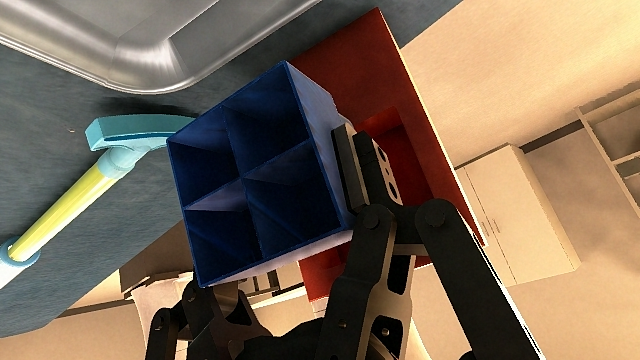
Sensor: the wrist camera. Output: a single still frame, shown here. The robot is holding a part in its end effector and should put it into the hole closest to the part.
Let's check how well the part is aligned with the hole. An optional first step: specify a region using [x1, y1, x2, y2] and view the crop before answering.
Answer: [190, 30, 510, 350]
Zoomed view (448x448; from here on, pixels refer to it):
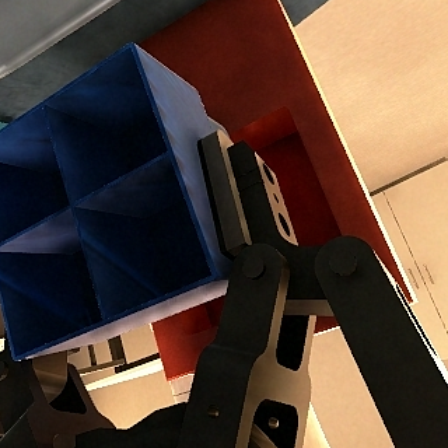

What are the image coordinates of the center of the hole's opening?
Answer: (236, 221)

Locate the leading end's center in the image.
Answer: (177, 223)

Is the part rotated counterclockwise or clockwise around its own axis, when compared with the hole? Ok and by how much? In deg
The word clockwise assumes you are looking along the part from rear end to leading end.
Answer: 0 degrees

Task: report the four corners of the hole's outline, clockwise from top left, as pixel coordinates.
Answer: (139, 179), (287, 105), (359, 275), (185, 337)

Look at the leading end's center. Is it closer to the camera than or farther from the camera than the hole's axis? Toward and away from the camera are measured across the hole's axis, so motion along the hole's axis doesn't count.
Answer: Farther

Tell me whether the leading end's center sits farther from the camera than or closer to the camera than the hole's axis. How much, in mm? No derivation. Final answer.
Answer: 18 mm farther

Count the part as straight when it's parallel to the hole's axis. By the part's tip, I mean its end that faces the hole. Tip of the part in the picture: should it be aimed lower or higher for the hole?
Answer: lower

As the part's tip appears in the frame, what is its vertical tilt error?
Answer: Tip tilted up

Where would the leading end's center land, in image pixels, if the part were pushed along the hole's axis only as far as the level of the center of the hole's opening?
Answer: (186, 226)

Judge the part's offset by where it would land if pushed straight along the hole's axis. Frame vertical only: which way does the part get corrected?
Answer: Toward the top

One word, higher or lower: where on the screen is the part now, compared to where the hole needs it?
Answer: lower

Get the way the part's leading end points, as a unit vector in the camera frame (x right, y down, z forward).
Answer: [0.45, 0.10, 0.88]

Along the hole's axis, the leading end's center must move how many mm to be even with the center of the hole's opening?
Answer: 8 mm

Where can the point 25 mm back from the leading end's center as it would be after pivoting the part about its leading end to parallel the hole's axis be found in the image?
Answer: (142, 212)

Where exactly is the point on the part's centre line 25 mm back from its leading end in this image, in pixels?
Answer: (141, 217)
